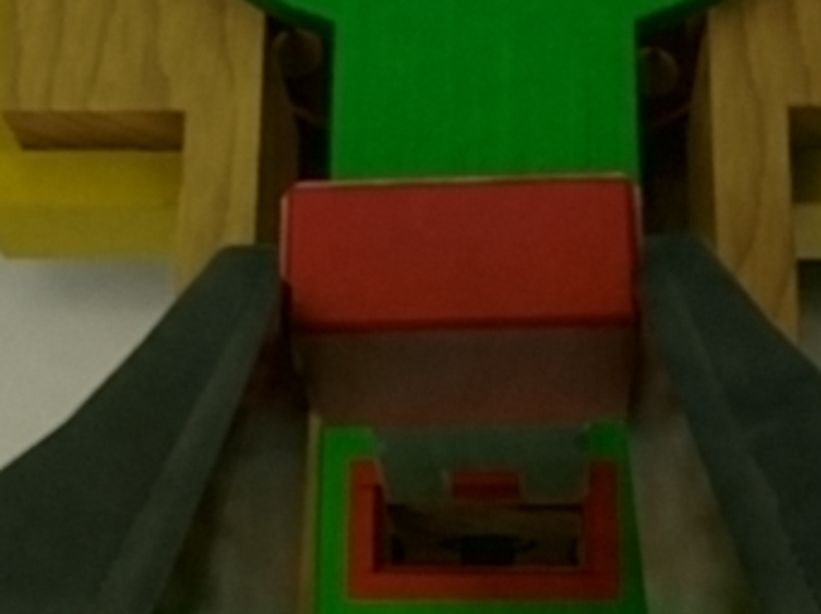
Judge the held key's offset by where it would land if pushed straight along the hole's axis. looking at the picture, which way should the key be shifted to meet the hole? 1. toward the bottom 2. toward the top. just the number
1

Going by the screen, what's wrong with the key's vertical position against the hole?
It's high

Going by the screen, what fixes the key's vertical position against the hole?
Bring it lower

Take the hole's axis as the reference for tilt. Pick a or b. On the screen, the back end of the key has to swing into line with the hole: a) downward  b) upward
a

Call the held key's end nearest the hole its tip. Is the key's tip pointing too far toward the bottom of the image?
Yes

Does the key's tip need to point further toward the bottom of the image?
No
